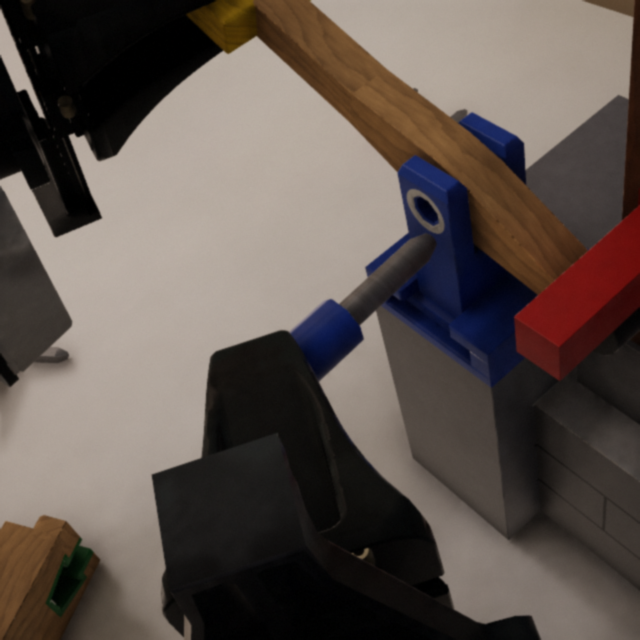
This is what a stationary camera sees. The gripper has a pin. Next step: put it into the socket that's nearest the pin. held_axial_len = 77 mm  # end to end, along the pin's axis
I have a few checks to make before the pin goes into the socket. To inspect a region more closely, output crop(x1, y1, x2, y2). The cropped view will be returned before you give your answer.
crop(310, 170, 490, 350)
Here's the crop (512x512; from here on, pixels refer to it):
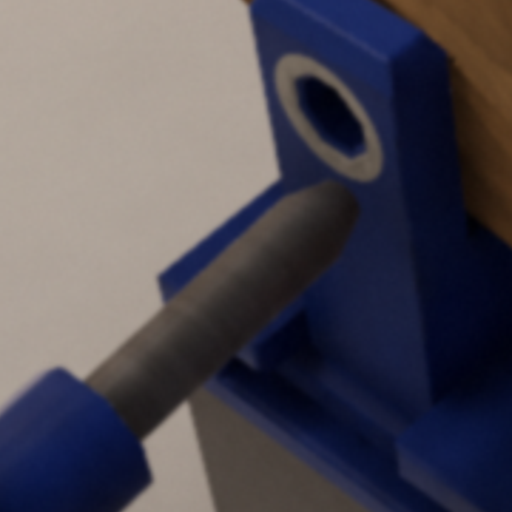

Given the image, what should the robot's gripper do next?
Swing the pin's rear end 3° toward the top of the picture, pivoting on its leading end. Move the pin 7.0 mm toward the top of the picture and 2.7 mm to the far side. Then slide it straight in.
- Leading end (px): (344, 197)
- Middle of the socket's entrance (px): (328, 117)
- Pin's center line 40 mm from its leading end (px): (53, 465)
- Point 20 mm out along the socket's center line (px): (180, 236)
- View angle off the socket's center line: 65°
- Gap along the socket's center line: 5.2 mm
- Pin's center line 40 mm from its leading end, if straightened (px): (36, 447)
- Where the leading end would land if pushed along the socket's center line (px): (382, 165)
